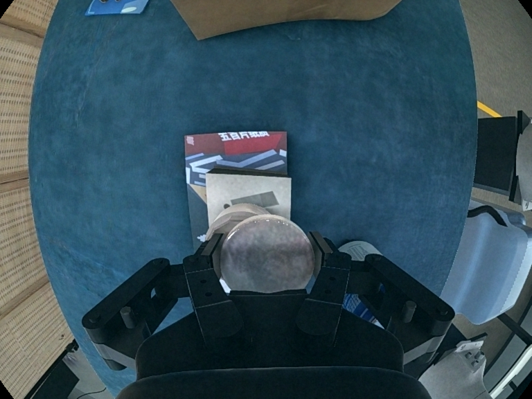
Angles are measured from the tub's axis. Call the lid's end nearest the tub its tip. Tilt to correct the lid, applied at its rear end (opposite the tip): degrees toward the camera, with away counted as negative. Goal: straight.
-5°
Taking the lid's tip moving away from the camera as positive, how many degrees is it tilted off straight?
5°
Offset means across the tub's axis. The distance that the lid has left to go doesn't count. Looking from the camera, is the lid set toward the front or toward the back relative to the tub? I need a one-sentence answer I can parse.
It is set toward the front.
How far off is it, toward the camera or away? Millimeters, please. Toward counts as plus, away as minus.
+3 mm
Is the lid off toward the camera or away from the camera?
toward the camera
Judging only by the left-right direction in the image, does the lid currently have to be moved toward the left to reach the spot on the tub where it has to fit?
Yes
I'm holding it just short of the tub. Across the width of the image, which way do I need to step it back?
To the left.
